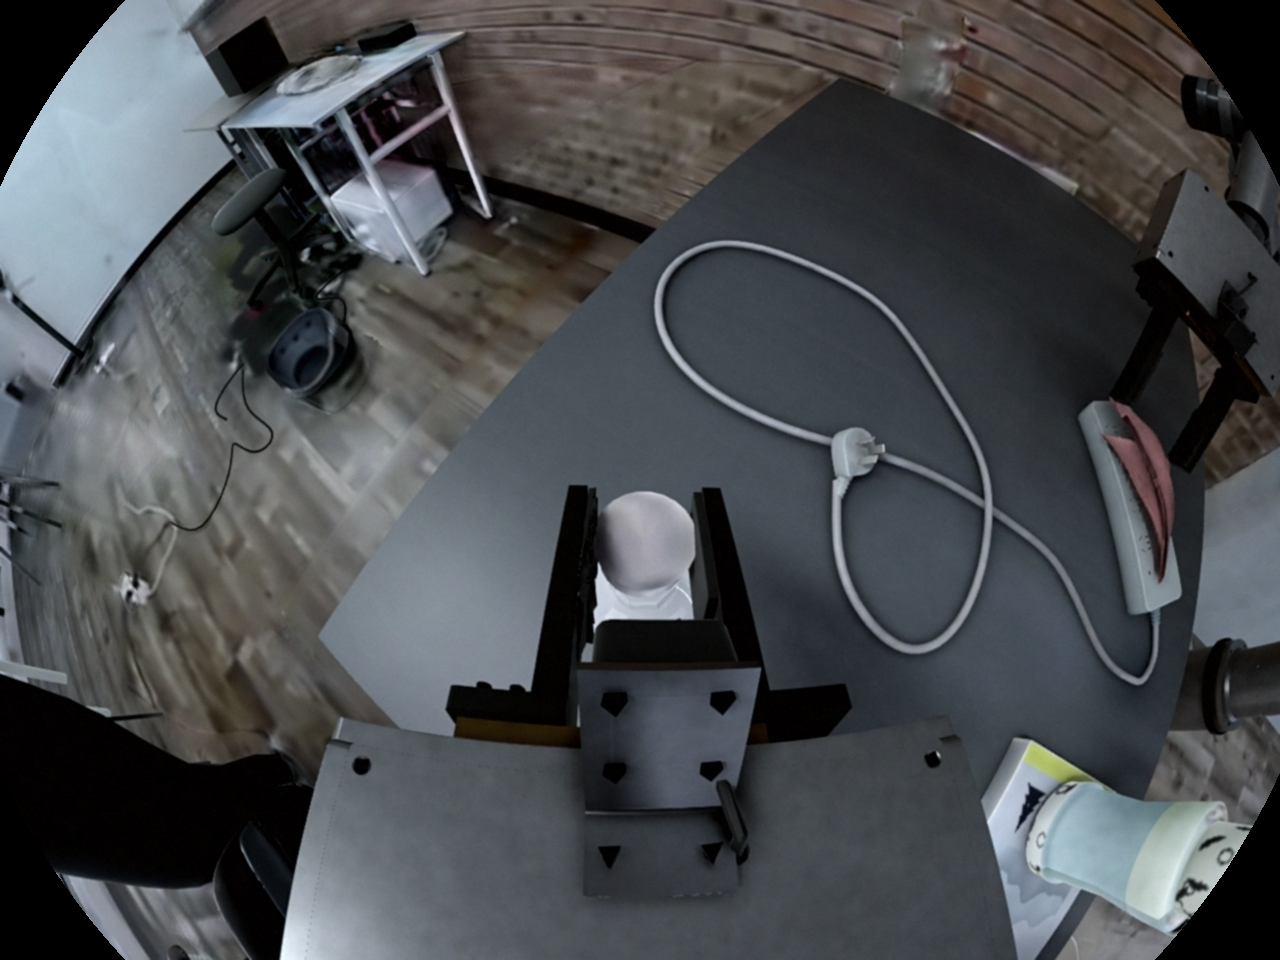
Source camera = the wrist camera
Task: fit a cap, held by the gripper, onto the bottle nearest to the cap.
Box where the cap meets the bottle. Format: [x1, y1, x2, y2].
[560, 490, 730, 660]
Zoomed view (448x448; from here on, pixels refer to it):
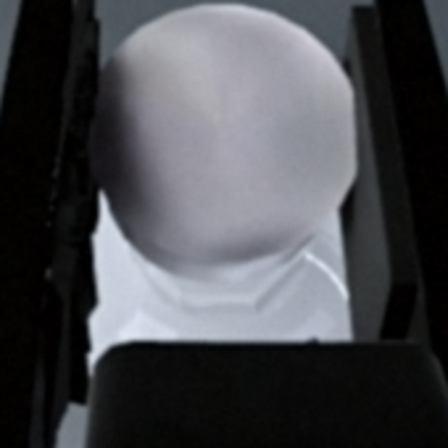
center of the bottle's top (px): (216, 216)
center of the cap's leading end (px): (217, 172)
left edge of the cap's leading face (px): (101, 169)
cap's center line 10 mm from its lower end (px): (221, 146)
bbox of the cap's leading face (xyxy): [102, 66, 332, 283]
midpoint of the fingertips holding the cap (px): (219, 76)
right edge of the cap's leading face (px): (333, 173)
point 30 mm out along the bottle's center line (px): (199, 169)
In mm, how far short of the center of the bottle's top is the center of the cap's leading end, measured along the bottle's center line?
Unclear when looking along the axis: about 0 to 17 mm. A side view would help.
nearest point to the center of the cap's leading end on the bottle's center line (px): (214, 209)
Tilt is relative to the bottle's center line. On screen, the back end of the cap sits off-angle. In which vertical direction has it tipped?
Up
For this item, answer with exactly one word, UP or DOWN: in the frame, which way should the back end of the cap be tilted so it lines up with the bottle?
DOWN
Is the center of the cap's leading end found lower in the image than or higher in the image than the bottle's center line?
higher
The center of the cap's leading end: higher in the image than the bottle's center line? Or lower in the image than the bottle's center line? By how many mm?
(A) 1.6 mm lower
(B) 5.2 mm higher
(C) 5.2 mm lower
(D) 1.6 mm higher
B
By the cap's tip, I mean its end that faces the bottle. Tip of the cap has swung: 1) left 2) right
1
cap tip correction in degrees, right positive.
6.2
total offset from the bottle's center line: 5.2 mm
